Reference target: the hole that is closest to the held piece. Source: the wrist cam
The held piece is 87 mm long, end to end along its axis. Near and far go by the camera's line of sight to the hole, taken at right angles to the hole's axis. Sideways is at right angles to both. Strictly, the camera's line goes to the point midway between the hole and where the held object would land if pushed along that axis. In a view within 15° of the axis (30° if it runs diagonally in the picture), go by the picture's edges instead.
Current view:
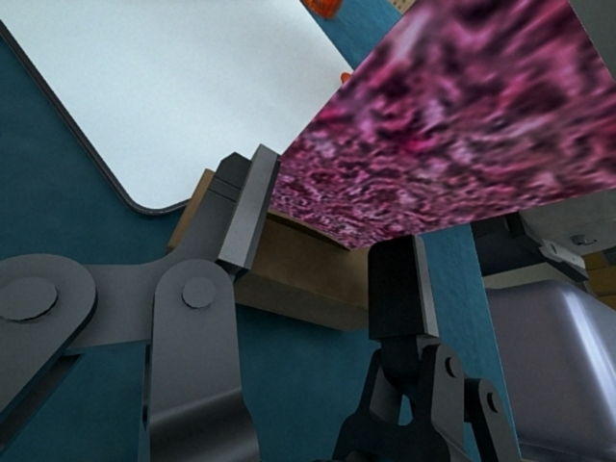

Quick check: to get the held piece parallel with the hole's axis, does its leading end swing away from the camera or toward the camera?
Toward
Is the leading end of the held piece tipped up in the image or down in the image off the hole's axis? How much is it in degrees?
8° up
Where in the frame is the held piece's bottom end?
[303, 224]
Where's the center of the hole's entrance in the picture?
[299, 227]
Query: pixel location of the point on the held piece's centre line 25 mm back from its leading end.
[338, 208]
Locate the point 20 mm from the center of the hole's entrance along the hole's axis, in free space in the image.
[324, 206]
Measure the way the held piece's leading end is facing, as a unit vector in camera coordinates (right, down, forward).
[-0.49, 0.20, 0.85]
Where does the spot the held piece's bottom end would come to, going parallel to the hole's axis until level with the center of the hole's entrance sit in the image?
[300, 227]
